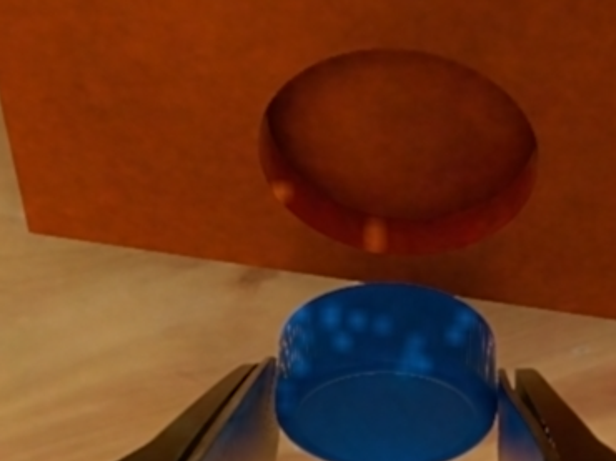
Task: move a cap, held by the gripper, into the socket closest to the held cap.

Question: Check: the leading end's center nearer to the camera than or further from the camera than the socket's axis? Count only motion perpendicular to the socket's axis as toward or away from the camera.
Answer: further

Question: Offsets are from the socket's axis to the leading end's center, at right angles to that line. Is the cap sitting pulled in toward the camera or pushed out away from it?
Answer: Pushed out away from the camera, 24.0 mm.
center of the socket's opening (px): x=398, y=163
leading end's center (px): x=387, y=350
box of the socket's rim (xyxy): [257, 48, 539, 255]
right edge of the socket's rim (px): x=536, y=179
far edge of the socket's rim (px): x=389, y=254
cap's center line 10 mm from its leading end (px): x=386, y=410
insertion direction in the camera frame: [0.05, -0.80, 0.60]
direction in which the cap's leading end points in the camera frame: [-0.02, -0.80, 0.60]
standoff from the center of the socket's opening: 1.25 cm
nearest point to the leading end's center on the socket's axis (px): x=390, y=234
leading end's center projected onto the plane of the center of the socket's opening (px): x=394, y=281
